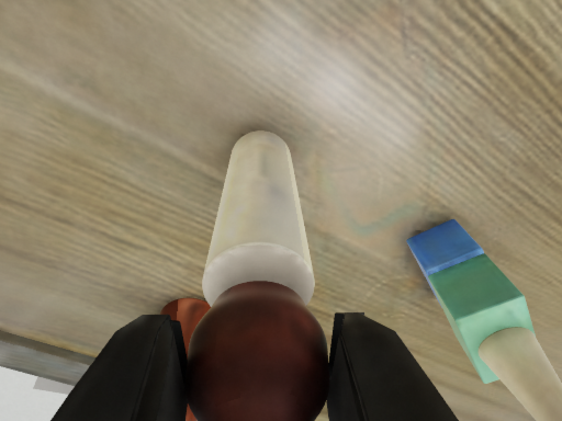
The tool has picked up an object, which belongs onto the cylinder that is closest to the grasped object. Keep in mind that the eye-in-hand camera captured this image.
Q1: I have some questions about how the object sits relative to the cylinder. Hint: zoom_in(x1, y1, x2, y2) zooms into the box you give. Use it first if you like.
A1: zoom_in(140, 181, 380, 421)
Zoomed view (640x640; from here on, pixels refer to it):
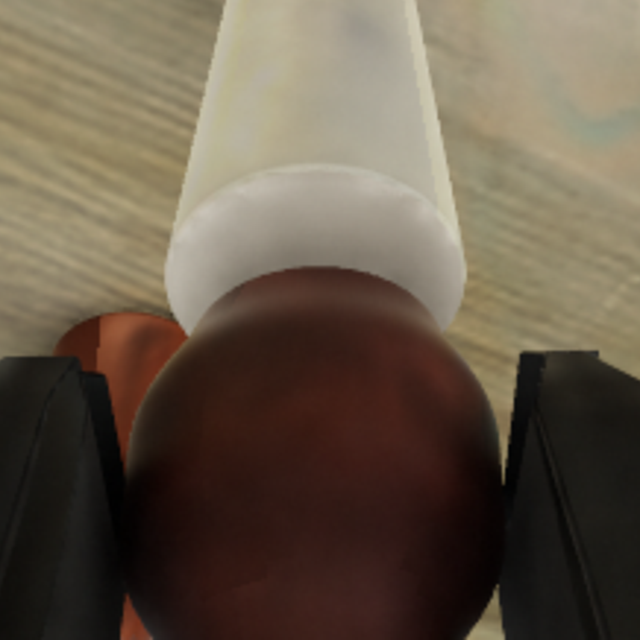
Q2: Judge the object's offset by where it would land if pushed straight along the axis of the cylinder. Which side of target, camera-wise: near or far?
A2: Far.
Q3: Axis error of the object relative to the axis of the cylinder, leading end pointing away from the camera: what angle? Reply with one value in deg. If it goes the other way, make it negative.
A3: -0.7
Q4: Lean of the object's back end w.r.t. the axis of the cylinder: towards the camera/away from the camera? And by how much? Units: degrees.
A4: 0.7° away
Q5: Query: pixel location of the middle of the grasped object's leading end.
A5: (317,360)
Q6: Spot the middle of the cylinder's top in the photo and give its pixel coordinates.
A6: (316,291)
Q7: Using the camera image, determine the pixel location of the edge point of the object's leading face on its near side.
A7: (319,262)
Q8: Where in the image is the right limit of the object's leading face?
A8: (449,360)
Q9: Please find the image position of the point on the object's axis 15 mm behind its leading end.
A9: (315,502)
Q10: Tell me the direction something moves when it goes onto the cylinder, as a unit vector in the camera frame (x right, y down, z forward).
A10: [-0.04, -0.51, 0.86]
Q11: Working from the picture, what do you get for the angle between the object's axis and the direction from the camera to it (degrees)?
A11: 49.4
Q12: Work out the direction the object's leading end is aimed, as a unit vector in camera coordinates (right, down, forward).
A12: [-0.04, -0.52, 0.85]
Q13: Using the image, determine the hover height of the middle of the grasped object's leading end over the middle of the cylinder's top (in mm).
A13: 3
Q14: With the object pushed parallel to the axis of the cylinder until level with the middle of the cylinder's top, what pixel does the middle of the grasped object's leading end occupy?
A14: (318,339)
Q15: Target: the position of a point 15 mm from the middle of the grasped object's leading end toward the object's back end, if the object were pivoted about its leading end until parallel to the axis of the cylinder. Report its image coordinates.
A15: (315,500)
